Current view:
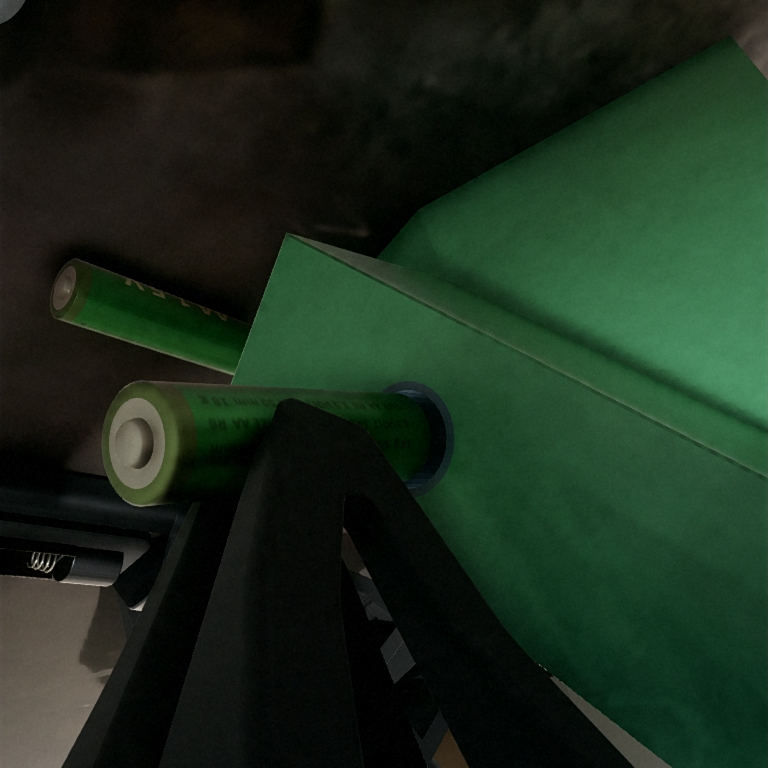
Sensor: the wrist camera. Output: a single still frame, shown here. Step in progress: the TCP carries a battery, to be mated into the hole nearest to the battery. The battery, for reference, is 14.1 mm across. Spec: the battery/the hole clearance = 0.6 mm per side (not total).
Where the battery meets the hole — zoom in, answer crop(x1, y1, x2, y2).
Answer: crop(130, 180, 560, 610)
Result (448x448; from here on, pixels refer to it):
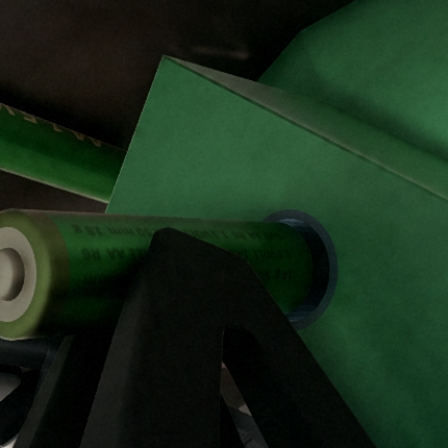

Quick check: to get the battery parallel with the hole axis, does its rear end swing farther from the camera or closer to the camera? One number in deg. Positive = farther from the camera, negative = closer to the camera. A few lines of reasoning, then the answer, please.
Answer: If it were straight, the battery would be seen about 38° from end-on
It's seen about 37° from end-on
Its rear end leans 38 - 37 = 1° closer to the camera, so its leading end points farther from the camera
Final answer: 1

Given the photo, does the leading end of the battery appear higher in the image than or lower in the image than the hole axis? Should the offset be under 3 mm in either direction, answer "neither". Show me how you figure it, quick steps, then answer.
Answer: Leading end at (277, 268), hole at (287, 270)
Gap along the axis ≈ 0.4 mm
Pushed straight in, it lands at (279, 268)
Its miss has a component of 0.9 px up in the image
Scale that way ≈ 6.63 px/mm
Offset = 0.9 / 6.63 = 0.1 mm
Final answer: neither

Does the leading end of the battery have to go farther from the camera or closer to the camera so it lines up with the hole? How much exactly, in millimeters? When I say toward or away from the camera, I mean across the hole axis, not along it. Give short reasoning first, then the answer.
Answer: Leading end at (277, 268), hole at (287, 270)
Gap along the axis ≈ 0.4 mm
Pushed straight in, it lands at (279, 268)
Its miss has a component of 8.3 px farther from the camera
Scale that way ≈ 5.25 px/mm
Offset = 8.3 / 5.25 = 1.6 mm
Final answer: closer, 1.6 mm

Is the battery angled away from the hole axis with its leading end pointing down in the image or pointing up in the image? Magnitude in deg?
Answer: up, 2°
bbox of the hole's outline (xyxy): [247, 218, 329, 321]
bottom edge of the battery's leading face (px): (276, 315)
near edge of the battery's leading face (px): (316, 270)
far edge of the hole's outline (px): (247, 268)
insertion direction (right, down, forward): [0.62, 0.07, 0.78]
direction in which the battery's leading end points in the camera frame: [0.61, 0.04, 0.79]
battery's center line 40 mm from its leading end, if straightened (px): (66, 261)
